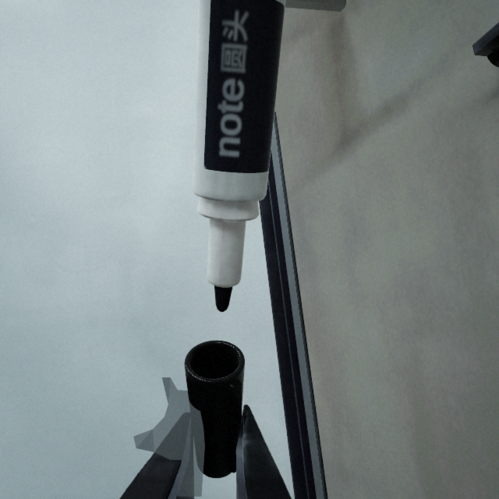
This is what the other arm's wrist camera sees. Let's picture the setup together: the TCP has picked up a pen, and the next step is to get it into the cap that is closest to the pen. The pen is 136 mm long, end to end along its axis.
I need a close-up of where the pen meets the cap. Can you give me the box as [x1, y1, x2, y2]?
[120, 190, 350, 420]
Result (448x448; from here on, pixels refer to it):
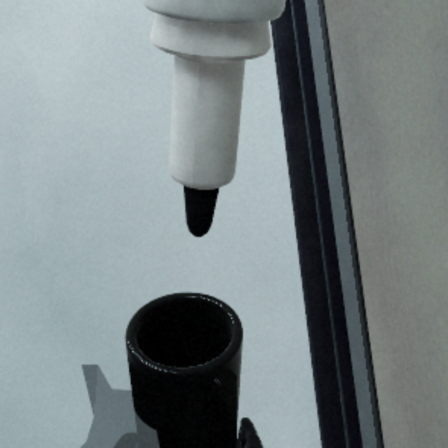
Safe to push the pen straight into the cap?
Not yet. Swing the pen's back end 4° left and 9° to the near side, pivoting on its leading end. Move the pen 1.8 mm left. Then push it straight in.
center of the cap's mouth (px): (184, 329)
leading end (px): (198, 235)
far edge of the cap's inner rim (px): (184, 297)
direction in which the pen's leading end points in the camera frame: [-0.08, 0.94, 0.32]
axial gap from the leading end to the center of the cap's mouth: 13.6 mm
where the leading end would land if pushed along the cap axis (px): (199, 326)
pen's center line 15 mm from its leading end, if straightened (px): (197, 120)
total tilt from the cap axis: 9°
